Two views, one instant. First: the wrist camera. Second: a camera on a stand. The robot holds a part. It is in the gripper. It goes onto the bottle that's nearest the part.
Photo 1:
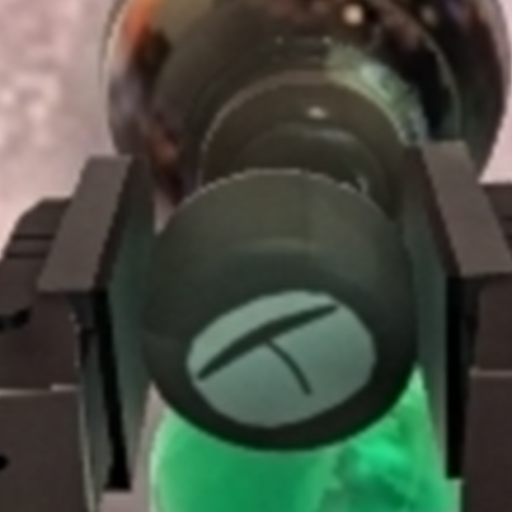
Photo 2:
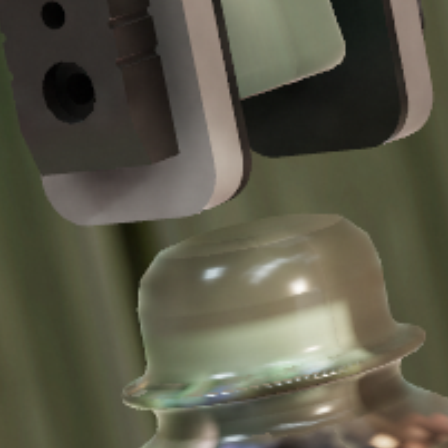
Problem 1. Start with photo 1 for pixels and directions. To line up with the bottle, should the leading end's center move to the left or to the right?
right

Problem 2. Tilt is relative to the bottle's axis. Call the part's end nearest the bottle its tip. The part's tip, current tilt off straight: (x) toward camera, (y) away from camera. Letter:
x

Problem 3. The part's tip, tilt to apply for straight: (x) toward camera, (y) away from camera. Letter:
y

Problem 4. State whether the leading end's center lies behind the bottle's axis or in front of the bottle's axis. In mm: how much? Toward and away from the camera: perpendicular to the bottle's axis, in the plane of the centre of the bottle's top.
2.9 mm behind

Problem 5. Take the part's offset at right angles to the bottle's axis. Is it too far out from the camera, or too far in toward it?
Too far out from the camera, 2.9 mm.
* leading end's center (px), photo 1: [280, 273]
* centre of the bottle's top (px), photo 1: [304, 202]
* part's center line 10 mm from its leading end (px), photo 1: [282, 329]
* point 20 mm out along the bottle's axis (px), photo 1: [308, 280]
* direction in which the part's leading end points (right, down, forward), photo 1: [-0.06, -0.38, 0.92]
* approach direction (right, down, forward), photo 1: [-0.06, -0.24, 0.97]
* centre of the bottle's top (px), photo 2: [247, 229]
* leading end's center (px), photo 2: [217, 108]
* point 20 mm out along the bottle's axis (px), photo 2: [209, 43]
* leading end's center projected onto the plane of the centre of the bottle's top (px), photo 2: [242, 225]
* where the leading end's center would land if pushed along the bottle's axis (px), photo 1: [280, 225]
